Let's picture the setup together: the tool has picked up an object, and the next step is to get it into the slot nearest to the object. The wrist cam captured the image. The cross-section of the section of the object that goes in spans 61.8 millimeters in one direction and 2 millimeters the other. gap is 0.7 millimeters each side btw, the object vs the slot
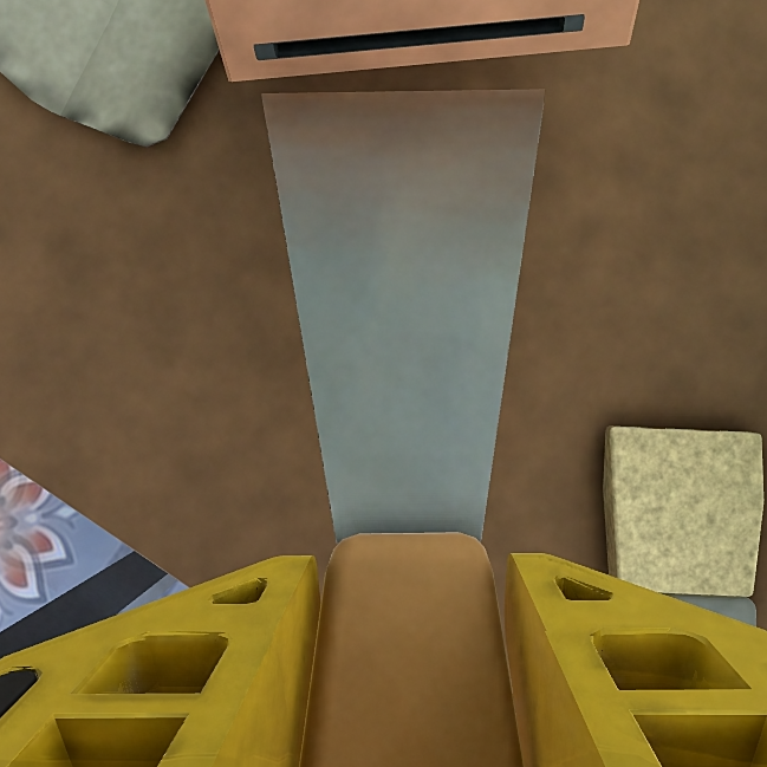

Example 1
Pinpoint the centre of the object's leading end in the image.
[403, 93]
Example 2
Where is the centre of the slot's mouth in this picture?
[419, 37]
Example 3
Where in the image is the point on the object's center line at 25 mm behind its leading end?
[404, 172]
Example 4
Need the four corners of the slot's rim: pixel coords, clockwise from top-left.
[272, 43], [565, 16], [563, 31], [276, 58]
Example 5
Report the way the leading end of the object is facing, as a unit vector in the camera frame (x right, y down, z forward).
[-0.01, -0.82, 0.57]
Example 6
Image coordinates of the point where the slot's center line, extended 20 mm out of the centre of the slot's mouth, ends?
[428, 93]
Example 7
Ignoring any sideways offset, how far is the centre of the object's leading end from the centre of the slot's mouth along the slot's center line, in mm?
9 mm
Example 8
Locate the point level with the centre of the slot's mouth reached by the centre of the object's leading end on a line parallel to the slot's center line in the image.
[400, 69]
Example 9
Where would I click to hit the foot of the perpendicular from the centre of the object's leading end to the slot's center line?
[423, 61]
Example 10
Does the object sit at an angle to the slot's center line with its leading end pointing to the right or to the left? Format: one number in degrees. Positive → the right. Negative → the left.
4
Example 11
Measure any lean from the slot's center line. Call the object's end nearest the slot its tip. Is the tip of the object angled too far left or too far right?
Too far right
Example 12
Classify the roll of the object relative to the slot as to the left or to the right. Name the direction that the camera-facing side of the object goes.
right
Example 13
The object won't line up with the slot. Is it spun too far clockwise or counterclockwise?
It's spun 2° too far clockwise.
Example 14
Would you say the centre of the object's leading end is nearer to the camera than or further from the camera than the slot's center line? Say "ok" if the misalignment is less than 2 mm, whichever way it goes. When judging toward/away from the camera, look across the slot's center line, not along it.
further
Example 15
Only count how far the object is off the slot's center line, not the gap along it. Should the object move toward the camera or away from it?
toward
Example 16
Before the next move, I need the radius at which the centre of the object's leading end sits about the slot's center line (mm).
9
